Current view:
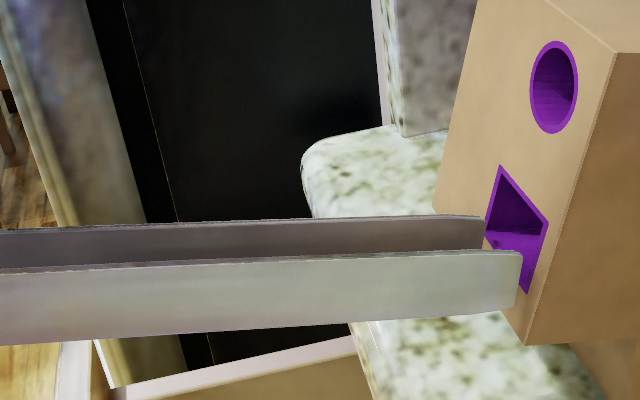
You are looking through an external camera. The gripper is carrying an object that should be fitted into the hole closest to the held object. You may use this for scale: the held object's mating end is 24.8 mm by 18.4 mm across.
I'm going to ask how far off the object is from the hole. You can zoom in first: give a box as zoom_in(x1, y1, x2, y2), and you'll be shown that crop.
zoom_in(230, 20, 610, 400)
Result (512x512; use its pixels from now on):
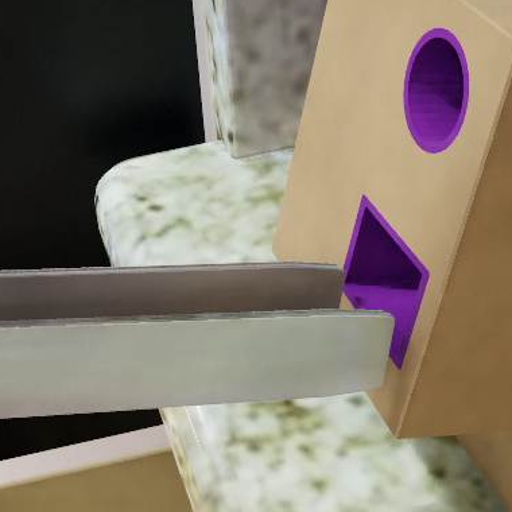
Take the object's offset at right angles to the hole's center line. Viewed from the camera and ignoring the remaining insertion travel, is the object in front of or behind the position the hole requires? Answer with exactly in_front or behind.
behind
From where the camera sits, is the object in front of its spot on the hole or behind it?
behind
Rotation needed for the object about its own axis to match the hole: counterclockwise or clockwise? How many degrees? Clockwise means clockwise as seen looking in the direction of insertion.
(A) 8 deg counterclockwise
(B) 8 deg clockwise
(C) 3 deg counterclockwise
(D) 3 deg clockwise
B
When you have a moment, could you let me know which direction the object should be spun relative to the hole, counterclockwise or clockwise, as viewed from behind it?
Clockwise
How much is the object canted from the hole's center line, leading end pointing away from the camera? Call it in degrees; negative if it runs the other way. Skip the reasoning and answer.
0
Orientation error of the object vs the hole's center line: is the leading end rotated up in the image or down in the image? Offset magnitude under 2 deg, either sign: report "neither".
neither
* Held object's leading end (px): [361, 324]
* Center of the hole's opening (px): [381, 279]
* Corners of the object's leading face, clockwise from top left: [341, 263], [396, 315], [382, 389], [329, 332]
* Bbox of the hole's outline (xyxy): [344, 205, 422, 357]
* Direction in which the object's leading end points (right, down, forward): [0.96, -0.03, 0.28]
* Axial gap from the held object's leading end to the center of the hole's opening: 4.1 mm
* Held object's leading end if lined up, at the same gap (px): [362, 280]
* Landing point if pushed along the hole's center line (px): [379, 323]
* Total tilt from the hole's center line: 0 deg
